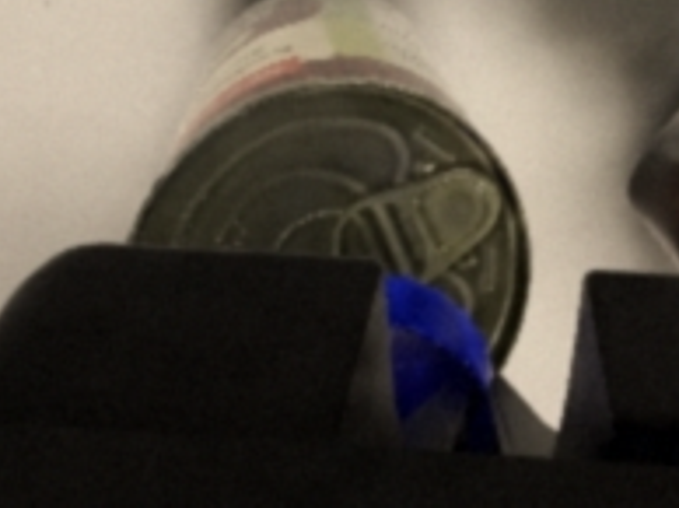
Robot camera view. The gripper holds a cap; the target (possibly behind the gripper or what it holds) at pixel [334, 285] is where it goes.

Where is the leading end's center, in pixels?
[377, 369]
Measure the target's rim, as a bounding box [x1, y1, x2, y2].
[122, 85, 526, 488]
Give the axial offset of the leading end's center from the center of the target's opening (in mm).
9.9 mm
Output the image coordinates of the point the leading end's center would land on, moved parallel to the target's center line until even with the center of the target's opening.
[372, 335]
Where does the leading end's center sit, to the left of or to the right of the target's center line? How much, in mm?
Right, 5.8 mm
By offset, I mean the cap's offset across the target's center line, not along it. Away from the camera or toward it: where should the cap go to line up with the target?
Toward it
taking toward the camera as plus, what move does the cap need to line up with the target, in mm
+10.5 mm
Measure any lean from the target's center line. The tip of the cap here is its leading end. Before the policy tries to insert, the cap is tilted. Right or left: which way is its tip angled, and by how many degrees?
Right, 14 degrees
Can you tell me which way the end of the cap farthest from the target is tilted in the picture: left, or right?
Left
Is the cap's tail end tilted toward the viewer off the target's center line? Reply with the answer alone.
No
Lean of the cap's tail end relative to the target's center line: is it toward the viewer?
No
